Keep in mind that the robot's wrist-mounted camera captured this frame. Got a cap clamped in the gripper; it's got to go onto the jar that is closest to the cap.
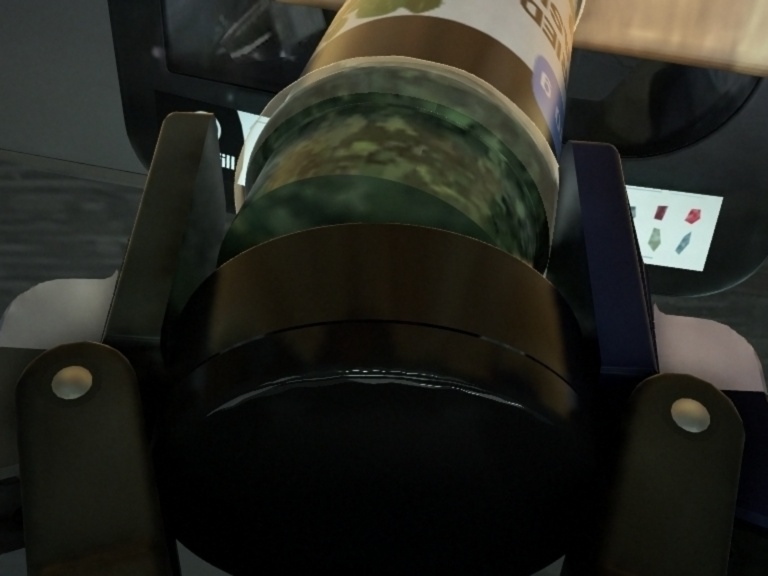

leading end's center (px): [378, 368]
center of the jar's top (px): [367, 309]
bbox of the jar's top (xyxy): [215, 173, 526, 419]
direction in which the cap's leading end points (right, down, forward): [0.02, -0.74, 0.68]
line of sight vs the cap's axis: 52°
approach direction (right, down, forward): [0.20, -0.62, 0.76]
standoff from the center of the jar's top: 10 mm
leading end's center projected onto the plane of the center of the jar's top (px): [393, 316]
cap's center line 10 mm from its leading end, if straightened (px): [361, 428]
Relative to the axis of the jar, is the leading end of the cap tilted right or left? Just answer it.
left
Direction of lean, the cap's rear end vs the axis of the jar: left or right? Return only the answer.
right
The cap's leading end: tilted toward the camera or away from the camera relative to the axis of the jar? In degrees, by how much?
5° toward
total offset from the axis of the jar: 4 mm
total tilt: 13°
